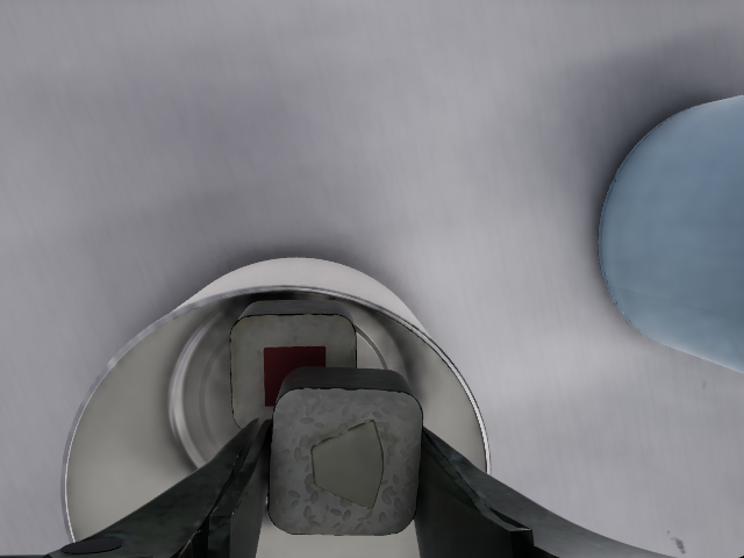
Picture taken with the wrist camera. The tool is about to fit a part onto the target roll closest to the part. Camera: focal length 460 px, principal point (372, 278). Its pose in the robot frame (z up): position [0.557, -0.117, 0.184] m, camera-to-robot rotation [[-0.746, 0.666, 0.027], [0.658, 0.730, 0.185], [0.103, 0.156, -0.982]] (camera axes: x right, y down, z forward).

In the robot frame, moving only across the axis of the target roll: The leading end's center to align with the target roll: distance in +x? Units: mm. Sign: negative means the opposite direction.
3

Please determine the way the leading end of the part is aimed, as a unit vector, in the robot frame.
[0.05, 0.07, -1.00]

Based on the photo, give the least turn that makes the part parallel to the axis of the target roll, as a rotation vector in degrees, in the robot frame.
[-4, 3, 0]

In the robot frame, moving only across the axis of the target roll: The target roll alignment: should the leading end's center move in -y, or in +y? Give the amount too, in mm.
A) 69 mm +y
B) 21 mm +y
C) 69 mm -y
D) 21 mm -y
D

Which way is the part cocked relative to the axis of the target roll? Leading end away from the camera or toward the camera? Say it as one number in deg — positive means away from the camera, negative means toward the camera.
5

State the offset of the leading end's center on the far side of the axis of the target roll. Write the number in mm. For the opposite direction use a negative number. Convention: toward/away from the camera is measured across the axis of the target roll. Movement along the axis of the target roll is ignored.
14

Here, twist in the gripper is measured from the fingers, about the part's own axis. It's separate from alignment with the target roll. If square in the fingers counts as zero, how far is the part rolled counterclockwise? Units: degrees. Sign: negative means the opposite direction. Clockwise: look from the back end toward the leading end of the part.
0

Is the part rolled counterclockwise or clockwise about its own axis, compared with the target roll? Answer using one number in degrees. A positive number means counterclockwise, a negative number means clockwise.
-4

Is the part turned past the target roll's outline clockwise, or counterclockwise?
clockwise

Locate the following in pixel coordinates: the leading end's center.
(343, 429)

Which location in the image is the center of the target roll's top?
(293, 375)

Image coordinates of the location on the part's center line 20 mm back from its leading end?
(345, 458)

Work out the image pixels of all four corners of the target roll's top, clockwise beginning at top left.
(227, 315), (357, 313), (356, 432), (231, 437)

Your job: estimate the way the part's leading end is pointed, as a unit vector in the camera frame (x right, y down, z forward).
[-0.09, -0.06, 0.99]

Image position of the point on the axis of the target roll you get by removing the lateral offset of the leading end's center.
(291, 389)

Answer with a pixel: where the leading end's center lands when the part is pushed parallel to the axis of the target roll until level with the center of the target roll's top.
(342, 413)

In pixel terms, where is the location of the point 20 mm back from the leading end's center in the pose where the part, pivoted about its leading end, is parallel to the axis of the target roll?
(346, 464)
